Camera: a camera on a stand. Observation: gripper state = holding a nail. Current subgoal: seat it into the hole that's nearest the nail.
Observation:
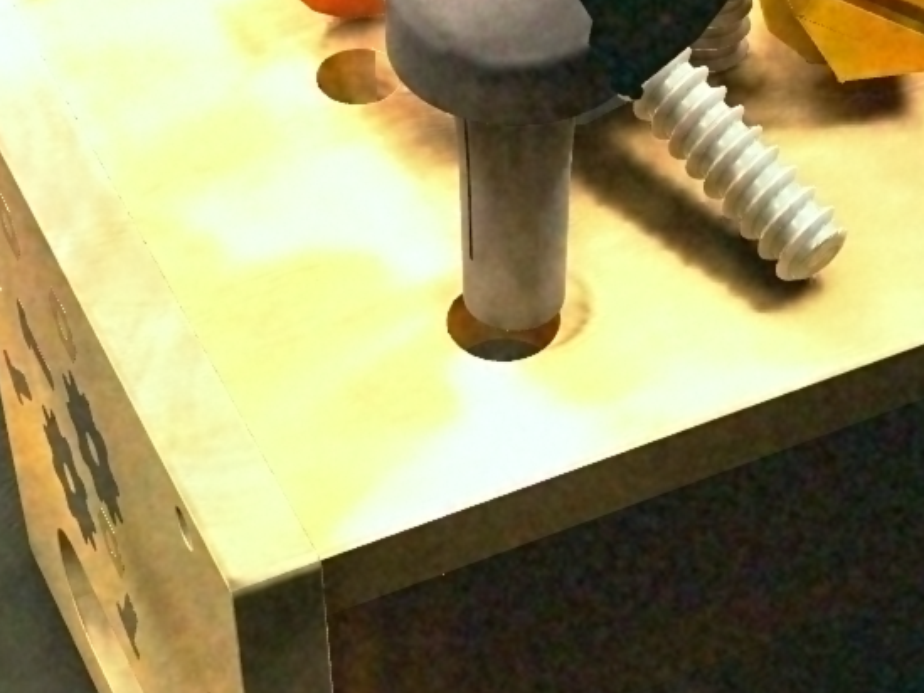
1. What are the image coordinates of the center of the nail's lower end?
(514, 295)
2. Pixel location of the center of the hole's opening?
(503, 320)
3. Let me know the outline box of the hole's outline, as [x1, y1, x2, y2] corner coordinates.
[447, 280, 559, 361]
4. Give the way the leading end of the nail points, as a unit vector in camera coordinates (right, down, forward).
[-0.01, 0.70, 0.72]
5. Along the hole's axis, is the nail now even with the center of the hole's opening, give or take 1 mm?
Yes
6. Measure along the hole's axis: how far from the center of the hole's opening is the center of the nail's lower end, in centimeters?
0.07 cm
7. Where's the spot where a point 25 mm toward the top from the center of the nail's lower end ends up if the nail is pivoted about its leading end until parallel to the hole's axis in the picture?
(513, 161)
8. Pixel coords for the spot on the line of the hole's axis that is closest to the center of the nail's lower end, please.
(503, 316)
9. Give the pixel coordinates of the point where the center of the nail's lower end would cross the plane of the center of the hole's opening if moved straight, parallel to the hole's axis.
(514, 299)
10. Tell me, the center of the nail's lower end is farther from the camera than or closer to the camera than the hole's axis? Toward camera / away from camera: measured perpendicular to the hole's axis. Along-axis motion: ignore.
Farther
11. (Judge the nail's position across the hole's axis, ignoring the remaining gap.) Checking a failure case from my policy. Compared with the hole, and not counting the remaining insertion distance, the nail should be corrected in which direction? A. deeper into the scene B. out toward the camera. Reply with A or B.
B
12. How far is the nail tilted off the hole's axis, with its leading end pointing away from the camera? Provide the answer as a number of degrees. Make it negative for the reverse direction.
-1
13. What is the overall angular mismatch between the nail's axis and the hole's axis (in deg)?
1
